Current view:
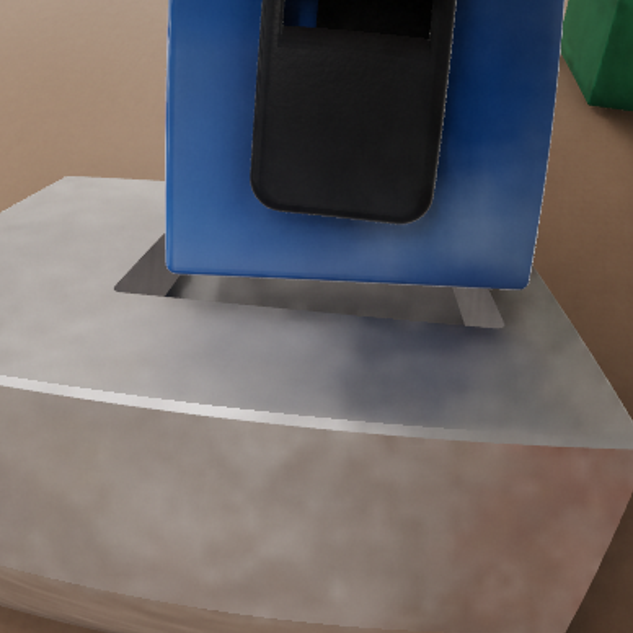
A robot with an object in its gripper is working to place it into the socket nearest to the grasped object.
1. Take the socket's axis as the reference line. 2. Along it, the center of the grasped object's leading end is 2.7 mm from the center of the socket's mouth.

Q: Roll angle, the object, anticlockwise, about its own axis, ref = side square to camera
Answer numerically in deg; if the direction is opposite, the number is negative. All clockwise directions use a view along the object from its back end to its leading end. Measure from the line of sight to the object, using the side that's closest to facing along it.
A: +5
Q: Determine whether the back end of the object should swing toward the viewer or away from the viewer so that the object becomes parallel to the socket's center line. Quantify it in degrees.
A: Toward, 2°
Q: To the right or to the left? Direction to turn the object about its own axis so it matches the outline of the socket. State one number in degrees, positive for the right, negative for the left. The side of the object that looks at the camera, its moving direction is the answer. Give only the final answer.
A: -6
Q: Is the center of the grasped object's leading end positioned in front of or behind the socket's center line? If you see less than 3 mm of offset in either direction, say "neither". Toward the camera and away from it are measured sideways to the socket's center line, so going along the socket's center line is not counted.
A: neither
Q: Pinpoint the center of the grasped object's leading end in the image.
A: (339, 233)
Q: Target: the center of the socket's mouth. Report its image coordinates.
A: (318, 245)
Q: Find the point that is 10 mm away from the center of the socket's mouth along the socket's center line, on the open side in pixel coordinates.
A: (323, 187)
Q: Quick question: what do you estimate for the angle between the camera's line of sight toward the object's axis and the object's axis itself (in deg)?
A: 74°
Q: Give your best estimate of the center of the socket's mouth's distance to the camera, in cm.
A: 10.8 cm
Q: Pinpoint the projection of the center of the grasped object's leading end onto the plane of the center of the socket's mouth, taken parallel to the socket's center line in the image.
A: (338, 248)
